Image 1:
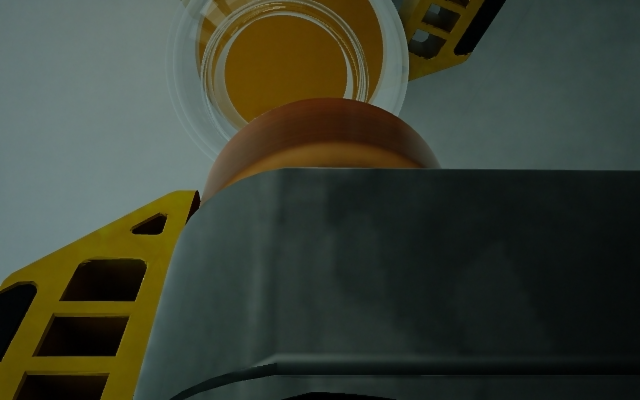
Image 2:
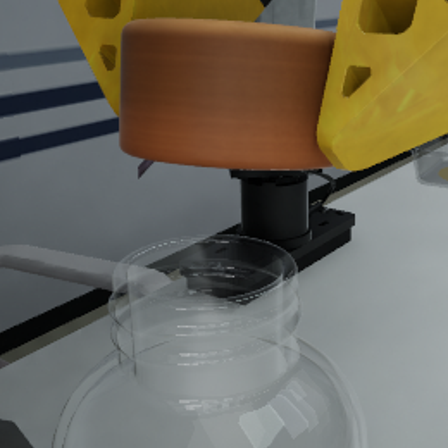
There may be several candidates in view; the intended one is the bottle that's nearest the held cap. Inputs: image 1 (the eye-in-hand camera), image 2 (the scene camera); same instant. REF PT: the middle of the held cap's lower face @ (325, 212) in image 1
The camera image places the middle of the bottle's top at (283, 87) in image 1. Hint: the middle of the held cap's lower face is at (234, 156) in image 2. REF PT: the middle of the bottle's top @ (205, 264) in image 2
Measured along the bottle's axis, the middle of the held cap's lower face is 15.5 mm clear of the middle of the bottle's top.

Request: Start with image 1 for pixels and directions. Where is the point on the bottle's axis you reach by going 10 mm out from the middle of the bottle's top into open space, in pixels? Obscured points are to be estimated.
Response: (281, 93)

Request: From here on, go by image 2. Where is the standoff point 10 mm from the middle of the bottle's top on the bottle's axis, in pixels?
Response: (203, 216)

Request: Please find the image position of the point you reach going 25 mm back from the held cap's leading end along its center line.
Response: (240, 39)

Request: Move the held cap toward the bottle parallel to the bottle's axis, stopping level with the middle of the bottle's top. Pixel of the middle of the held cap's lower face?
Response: (236, 222)

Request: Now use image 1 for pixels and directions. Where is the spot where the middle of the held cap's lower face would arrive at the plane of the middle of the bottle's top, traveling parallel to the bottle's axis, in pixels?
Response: (323, 191)

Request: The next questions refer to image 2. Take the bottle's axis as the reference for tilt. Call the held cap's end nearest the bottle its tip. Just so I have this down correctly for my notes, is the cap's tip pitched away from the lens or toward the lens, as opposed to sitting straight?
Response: Toward

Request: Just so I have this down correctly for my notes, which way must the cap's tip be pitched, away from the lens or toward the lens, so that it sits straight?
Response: Away

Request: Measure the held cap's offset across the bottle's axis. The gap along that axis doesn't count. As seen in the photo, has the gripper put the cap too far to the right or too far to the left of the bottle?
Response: It has put it too far to the right.

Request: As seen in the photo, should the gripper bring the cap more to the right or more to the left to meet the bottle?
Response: It should bring it more to the left.

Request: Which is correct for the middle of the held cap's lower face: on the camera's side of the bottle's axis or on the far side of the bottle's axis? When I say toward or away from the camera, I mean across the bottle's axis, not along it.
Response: Far side

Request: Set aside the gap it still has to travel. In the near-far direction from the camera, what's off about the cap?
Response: It's too far from the camera.

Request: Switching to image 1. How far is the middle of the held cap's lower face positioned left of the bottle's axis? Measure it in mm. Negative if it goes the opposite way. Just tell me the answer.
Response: -8.7

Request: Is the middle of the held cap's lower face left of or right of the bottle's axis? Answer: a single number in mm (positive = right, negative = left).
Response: 8.7

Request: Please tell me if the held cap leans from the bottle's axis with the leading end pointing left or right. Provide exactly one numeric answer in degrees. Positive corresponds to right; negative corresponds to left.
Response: -1

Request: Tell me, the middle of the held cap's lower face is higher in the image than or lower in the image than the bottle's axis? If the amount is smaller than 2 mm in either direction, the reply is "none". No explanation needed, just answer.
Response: Lower

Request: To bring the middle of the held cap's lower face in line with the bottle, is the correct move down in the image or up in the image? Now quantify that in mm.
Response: Up, 23.3 mm
